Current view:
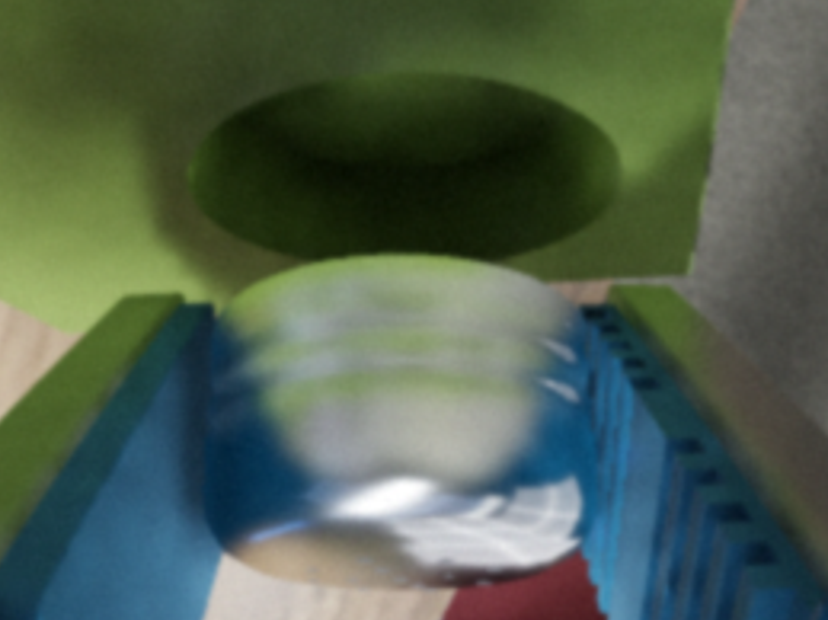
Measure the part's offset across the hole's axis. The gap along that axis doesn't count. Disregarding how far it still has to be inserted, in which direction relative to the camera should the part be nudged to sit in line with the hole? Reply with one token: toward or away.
toward
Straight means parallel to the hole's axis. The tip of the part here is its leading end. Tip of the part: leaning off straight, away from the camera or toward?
Away
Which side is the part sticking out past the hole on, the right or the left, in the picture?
left
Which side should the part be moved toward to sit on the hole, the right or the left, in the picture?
right
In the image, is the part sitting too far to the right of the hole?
No
